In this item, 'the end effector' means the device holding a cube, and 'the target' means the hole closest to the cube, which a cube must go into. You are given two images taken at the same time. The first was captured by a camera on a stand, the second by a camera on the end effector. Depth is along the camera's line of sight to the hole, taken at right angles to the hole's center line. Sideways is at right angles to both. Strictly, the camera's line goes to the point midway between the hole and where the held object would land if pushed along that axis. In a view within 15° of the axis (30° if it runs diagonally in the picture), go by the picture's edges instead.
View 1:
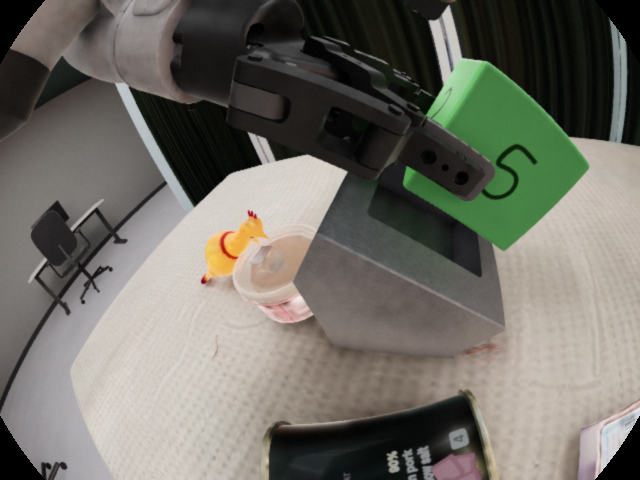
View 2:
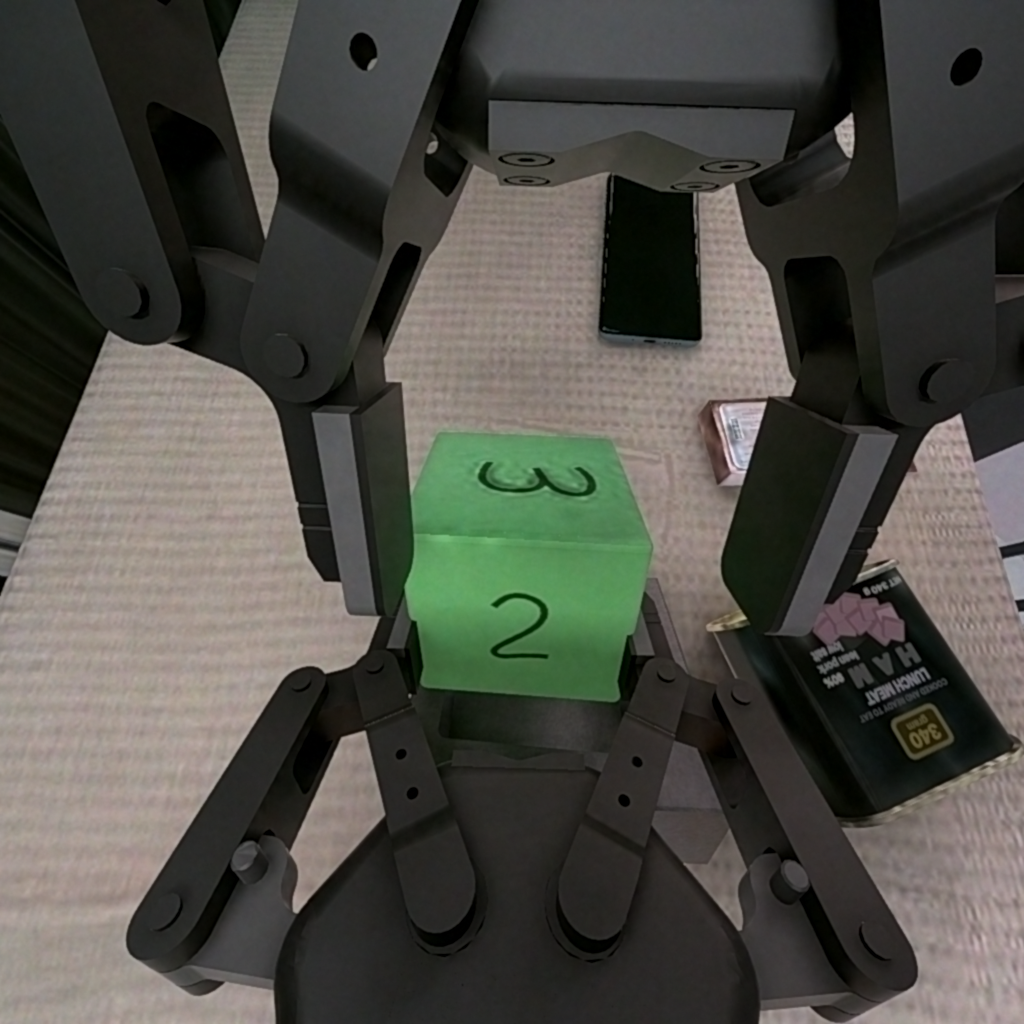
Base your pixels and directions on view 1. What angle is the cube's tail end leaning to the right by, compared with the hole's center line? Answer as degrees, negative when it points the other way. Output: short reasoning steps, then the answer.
Leading end at (455,188)
50 mm back along its center line: (505,125)
If it were straight, that would be at (504,124)
The difference has a component of 1.3 px to the right
At about 1.86 px/mm, that's 1.3 / 1.86 = 0.7 mm
Its tail end leans asin(0.7 / 50) = 1° that way, so its leading end points to the left
Final answer: 1
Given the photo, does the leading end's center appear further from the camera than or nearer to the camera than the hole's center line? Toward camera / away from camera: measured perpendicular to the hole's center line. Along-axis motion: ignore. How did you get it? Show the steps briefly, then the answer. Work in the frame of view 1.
View 1: leading end at (455,188), hole at (433,208)
View 2: leading end at (519,620), hole at (538,658)
Let g be the gap along the axis, d the offset away from view 1's camera, and s the offset to the right in view 1
s ≈ 2.8 mm
In view 1 it looks 18.6 mm out along the axis: 0.89 g + 0.46 d = 18.6
In view 2 it looks -8.8 mm across the axis (right is positive): -0.94 d + 0.35 s = -8.8
Solving: g = 15.5 mm, d = 10.4 mm
Final answer: further
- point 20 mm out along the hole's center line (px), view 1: (452,184)
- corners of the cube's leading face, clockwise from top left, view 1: (406,136), (486,189), (507,256), (401,188)
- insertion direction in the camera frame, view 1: [-0.31, 0.60, 0.74]
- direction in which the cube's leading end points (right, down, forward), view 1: [-0.32, 0.59, 0.74]
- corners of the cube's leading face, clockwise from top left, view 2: (448,561), (593,565), (620,703), (417,697)
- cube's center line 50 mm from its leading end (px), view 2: (521,521)
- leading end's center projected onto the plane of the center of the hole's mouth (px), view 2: (519,645)
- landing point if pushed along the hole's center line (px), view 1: (441,205)
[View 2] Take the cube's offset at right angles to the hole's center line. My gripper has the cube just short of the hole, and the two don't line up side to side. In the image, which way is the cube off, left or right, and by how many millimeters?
Left, 8.5 mm
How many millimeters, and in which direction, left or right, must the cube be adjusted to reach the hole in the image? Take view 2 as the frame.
8.5 mm, right
